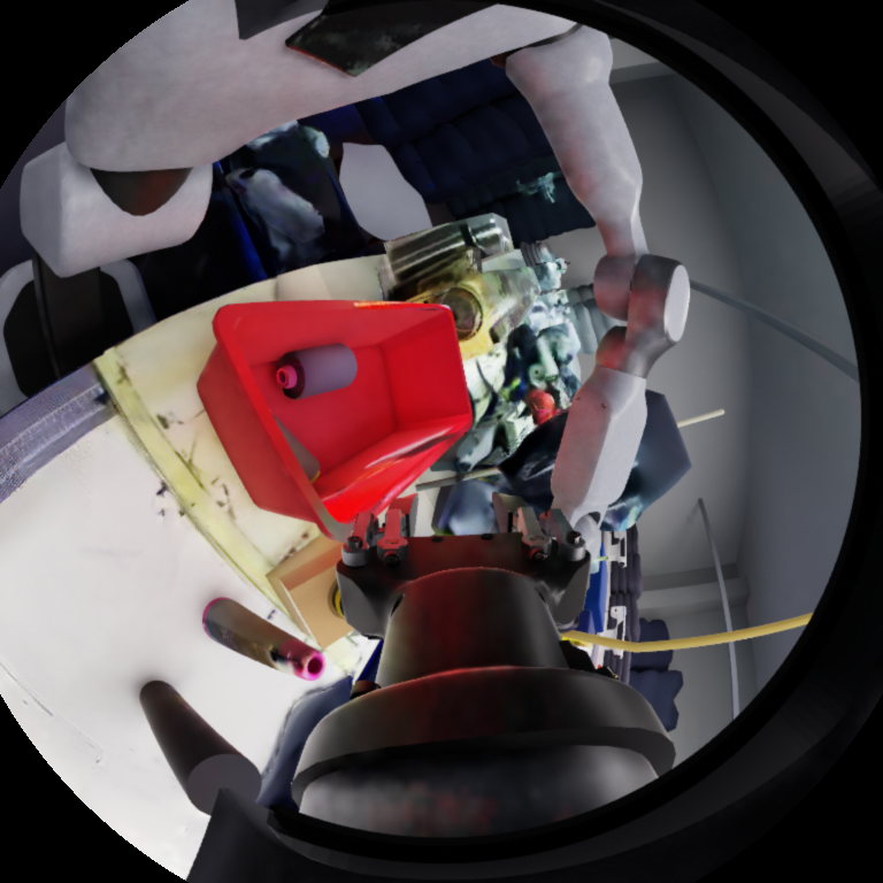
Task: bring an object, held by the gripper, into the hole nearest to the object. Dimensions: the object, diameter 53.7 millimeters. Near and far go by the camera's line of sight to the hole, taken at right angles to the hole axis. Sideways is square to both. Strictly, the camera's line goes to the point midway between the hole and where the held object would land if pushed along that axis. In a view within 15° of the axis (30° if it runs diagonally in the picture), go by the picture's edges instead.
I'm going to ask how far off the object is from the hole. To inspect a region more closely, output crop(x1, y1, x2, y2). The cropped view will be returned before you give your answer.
crop(290, 530, 410, 650)
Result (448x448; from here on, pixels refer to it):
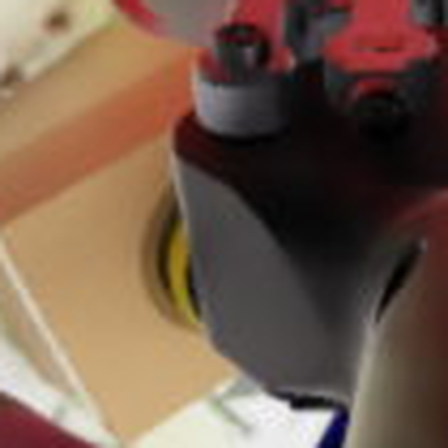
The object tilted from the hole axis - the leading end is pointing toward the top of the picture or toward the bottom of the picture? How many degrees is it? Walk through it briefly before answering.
Leading end at (243, 254)
10 mm back along its center line: (262, 263)
If it were straight, that would be at (260, 267)
The difference has a component of 4.1 px toward the top of the picture
At about 3.21 px/mm, that's 4.1 / 3.21 = 1.3 mm
Its rear end leans asin(1.3 / 10) = 7° that way, so its leading end points toward the bottom of the picture
So: 7° down
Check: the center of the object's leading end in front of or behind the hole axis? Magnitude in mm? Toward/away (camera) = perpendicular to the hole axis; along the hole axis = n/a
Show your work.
Leading end at (243, 254), hole at (234, 243)
Gap along the axis ≈ 7.0 mm
Pushed straight in, it lands at (232, 244)
Its miss has a component of 0.6 px toward the viewer
Scale that way ≈ 2.5 px/mm
Offset = 0.6 / 2.5 = 0.2 mm
So: 0.2 mm in front
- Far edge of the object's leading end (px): (296, 296)
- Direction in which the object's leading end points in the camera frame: [-0.73, 0.04, 0.68]
